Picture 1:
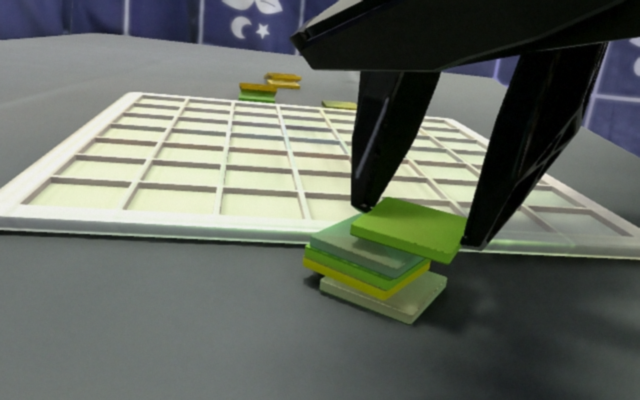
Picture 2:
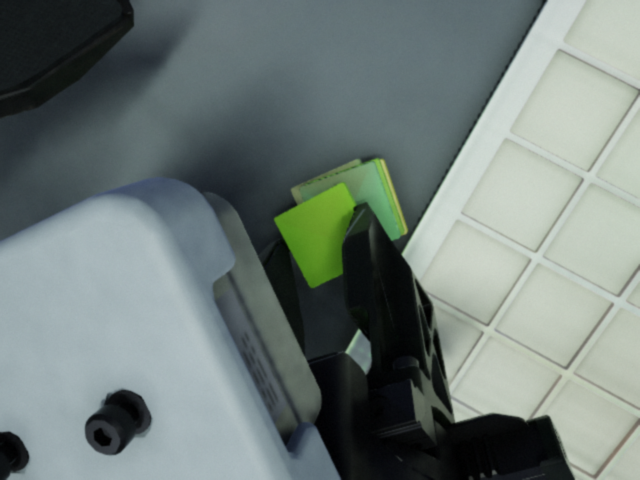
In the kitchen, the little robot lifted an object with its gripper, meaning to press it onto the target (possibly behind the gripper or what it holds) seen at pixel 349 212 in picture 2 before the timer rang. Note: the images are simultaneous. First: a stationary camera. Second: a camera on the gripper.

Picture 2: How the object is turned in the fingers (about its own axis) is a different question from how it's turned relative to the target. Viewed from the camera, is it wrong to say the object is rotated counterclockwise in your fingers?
No
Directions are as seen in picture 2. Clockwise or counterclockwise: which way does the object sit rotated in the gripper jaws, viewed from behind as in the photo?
Counterclockwise
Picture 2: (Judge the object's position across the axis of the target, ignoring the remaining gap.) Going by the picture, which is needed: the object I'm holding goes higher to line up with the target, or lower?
higher
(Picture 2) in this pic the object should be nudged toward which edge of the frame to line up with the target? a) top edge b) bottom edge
a
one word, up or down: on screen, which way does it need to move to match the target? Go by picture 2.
up
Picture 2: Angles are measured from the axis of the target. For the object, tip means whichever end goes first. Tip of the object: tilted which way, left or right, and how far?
1.5° to the right
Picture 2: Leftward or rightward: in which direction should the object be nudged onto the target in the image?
Rightward
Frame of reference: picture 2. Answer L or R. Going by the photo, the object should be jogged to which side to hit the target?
R
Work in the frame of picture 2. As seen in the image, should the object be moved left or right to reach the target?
Right
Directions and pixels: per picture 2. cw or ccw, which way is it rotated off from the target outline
ccw
